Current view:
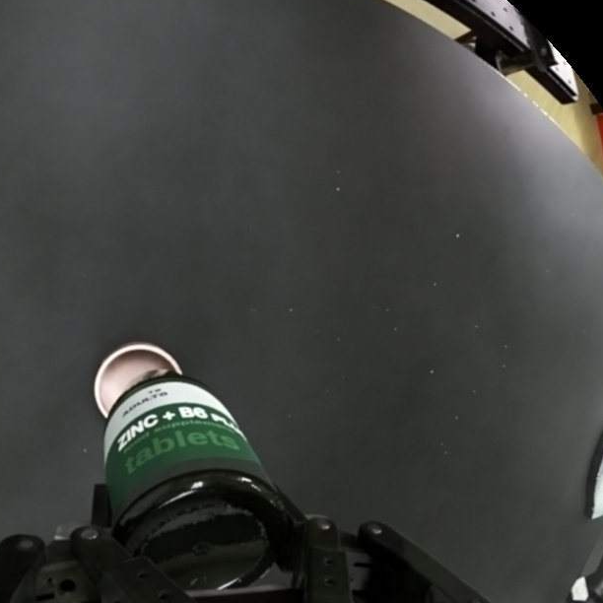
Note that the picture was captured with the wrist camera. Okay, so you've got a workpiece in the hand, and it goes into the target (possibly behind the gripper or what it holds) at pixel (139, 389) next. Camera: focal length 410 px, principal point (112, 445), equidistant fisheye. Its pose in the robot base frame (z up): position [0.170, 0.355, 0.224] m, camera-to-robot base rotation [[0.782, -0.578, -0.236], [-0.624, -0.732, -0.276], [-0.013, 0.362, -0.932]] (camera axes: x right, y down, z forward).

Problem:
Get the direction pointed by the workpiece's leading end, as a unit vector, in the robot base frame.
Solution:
[0.06, 0.16, -0.98]
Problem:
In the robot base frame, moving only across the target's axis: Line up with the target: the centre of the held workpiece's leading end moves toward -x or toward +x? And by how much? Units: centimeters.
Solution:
-x, 0.33 cm
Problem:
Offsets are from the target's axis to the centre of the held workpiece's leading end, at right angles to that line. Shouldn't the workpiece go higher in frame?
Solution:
Yes
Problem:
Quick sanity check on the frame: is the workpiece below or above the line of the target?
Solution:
Below
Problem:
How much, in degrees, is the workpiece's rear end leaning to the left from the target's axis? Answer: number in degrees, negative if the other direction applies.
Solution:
-3.1
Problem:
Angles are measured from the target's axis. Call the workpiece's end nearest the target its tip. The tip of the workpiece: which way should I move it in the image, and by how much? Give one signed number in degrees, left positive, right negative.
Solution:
-3.1°
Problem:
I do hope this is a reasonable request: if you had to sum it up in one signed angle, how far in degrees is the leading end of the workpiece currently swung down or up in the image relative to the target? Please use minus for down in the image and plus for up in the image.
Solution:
+9.5°
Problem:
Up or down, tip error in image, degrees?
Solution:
Up 9.5°
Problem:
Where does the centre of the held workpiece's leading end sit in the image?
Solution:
(159, 408)
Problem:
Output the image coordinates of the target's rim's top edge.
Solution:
(140, 348)
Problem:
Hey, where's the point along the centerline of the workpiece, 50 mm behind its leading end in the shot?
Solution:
(174, 456)
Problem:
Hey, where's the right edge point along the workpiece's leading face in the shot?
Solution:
(200, 408)
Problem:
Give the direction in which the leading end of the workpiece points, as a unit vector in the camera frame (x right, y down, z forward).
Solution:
[-0.04, -0.51, 0.86]
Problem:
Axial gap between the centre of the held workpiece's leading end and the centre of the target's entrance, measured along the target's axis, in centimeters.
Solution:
Unclear when looking along the axis: roughly 1.00 to 3.60 cm. A look from the side would settle it.
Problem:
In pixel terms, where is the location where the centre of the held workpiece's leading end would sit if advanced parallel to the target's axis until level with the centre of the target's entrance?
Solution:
(156, 401)
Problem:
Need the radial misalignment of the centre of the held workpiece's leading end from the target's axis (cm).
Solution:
1.27 cm
